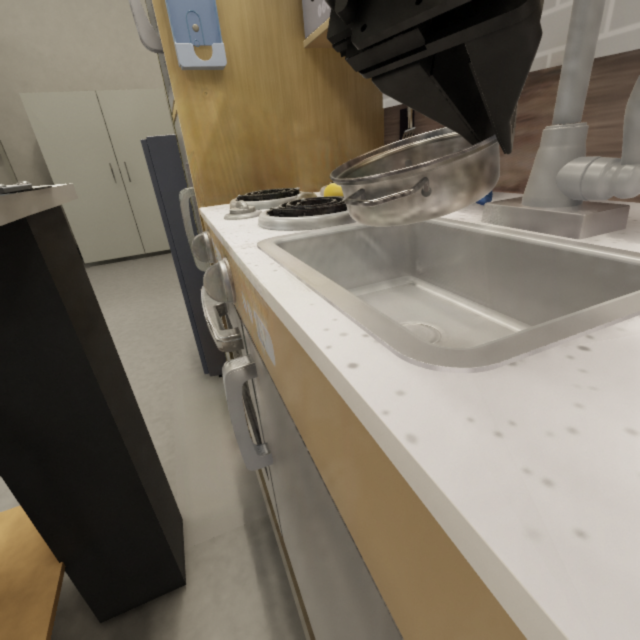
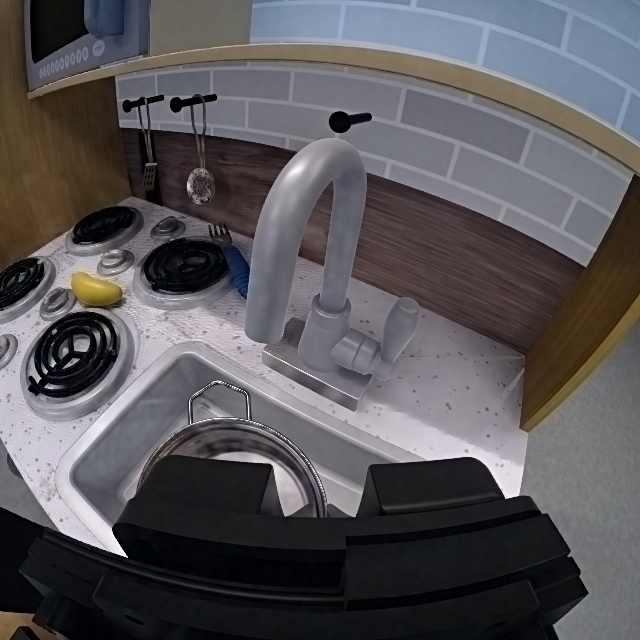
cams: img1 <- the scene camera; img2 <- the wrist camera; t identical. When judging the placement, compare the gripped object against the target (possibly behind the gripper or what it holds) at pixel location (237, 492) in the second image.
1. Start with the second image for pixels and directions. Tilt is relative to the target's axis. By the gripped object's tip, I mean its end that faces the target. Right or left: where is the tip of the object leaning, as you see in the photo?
right

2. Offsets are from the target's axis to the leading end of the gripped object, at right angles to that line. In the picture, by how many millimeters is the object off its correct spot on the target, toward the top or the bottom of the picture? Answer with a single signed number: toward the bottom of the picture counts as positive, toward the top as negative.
+21.7 mm

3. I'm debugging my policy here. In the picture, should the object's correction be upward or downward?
Upward

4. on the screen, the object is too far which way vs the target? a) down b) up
a

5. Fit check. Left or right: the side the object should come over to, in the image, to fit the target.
Left

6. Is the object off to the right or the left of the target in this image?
The right

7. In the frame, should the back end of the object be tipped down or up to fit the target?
up

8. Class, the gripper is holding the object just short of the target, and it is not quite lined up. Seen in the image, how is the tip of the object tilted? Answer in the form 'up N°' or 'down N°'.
up 12°

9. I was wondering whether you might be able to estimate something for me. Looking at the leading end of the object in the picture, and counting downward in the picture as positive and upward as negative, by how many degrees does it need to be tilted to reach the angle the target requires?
+12°
